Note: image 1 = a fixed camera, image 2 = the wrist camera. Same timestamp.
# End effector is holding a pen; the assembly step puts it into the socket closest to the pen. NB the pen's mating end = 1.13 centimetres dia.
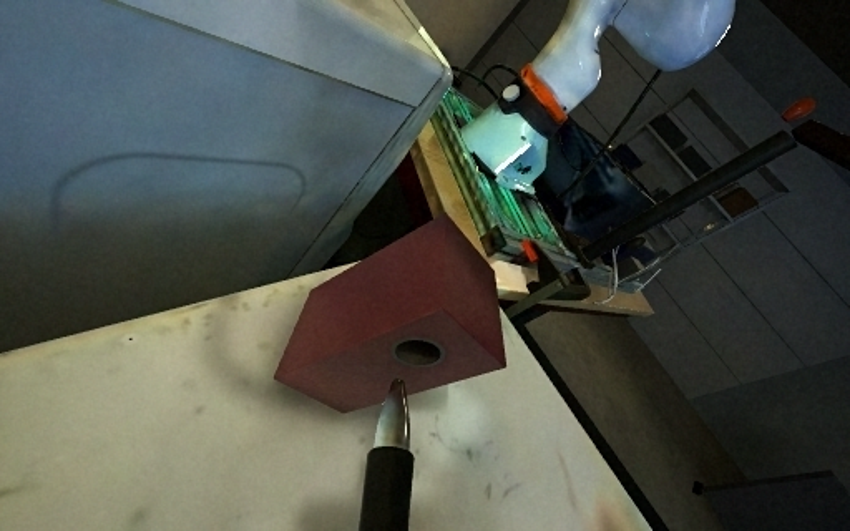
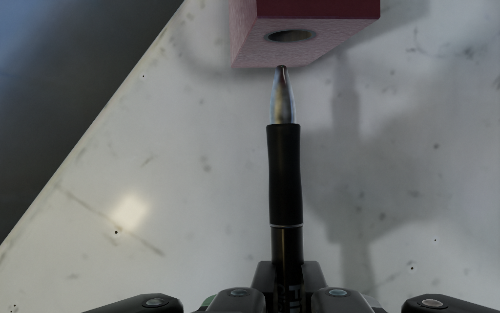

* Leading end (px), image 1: (398, 380)
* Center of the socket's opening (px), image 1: (417, 353)
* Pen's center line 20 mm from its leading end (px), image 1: (390, 458)
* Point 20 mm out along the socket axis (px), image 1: (411, 422)
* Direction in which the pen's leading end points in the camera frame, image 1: [0.03, -0.67, 0.74]
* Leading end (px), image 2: (281, 65)
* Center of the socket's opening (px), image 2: (289, 36)
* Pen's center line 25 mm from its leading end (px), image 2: (284, 142)
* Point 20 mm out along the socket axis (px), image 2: (291, 100)
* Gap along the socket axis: 8 mm
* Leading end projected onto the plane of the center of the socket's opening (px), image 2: (280, 39)
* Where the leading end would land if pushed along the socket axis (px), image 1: (401, 354)
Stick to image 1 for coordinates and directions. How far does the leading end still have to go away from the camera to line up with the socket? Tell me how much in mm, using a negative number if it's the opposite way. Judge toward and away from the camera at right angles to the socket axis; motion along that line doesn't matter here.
-2
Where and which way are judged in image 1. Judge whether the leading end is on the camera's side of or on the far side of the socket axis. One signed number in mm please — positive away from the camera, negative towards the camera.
2
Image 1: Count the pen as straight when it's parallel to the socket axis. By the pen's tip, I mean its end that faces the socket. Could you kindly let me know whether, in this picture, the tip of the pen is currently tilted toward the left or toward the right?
The tip is tilted toward the left.
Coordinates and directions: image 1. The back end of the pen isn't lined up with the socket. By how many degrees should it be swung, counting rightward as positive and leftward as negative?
-2°
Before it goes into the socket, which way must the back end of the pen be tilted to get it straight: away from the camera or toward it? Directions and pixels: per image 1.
The back end must be tilted 2° away from the camera.
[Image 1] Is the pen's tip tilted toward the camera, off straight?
No.
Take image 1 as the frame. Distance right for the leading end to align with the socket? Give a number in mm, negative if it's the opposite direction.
5
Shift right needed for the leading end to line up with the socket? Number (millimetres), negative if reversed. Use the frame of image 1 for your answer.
5
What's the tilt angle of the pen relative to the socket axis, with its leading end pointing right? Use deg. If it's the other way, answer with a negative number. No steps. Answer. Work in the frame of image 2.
-1
